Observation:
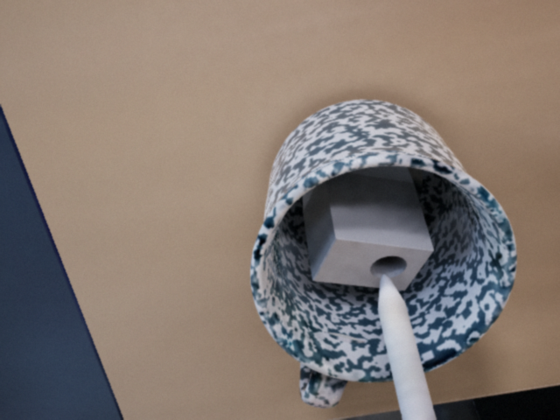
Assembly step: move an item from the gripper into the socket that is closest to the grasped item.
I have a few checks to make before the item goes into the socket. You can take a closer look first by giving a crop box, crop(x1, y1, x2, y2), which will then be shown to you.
crop(290, 240, 450, 400)
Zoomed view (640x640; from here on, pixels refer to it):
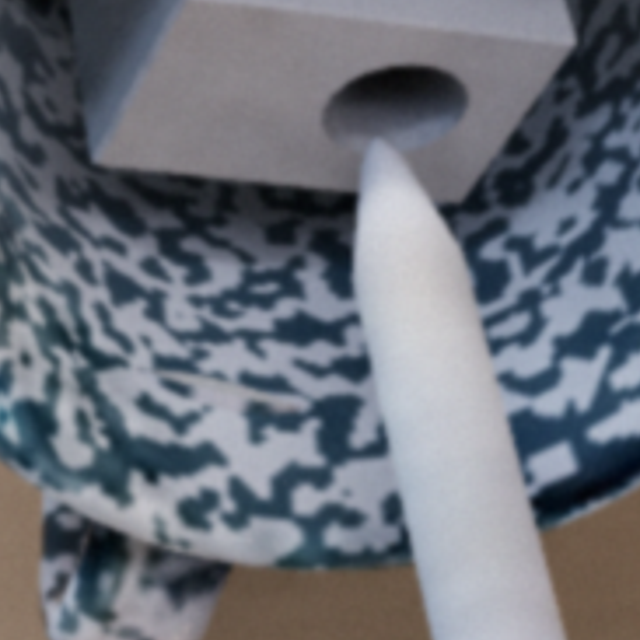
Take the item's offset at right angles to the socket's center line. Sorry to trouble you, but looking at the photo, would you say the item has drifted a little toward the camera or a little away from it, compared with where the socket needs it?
away
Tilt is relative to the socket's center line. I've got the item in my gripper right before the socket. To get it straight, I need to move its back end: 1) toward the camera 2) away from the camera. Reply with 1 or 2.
2
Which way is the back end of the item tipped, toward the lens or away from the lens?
Toward the lens
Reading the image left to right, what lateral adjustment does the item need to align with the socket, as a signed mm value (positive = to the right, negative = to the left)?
+2.3 mm
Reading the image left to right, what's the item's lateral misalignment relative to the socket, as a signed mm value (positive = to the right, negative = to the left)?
-2.3 mm
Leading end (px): (377, 141)
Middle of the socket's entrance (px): (394, 110)
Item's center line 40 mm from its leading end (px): (461, 488)
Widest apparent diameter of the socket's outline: 148 px
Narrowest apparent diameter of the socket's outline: 85 px
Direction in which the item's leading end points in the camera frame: [-0.07, -0.68, 0.73]
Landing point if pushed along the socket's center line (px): (375, 132)
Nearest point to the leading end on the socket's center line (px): (397, 119)
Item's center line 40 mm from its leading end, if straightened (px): (462, 512)
